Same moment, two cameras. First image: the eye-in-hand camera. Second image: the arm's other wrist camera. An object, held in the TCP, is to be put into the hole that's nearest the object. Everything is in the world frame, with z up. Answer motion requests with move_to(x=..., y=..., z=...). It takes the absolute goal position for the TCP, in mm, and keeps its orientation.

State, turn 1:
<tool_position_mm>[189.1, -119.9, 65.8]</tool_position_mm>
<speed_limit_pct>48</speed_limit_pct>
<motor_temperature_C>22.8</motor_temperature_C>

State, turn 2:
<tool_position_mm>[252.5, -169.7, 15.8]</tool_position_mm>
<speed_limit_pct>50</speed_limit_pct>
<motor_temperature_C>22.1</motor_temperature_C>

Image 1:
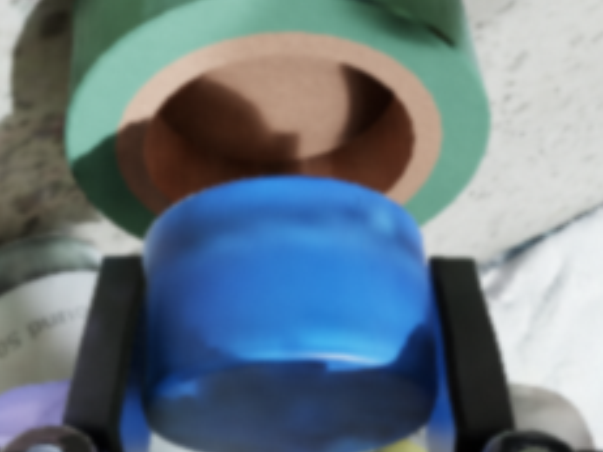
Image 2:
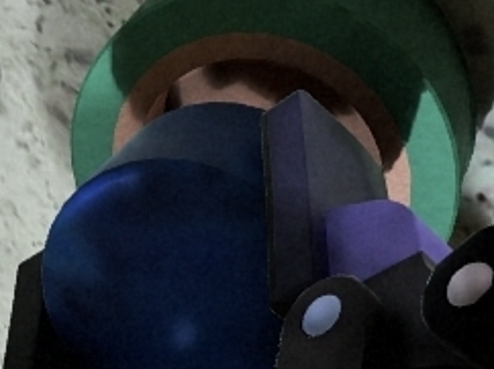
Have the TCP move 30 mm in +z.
move_to(x=252.5, y=-169.7, z=45.8)
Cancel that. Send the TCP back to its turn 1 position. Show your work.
Now at [252.5, -169.7, 15.8]
Move by [-63.4, 49.8, 50.0]
x: 252.5 - 63.4 = 189.1
y: -169.7 + 49.8 = -119.9
z: 15.8 + 50.0 = 65.8
So: move_to(x=189.1, y=-119.9, z=65.8)
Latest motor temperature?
22.1 C
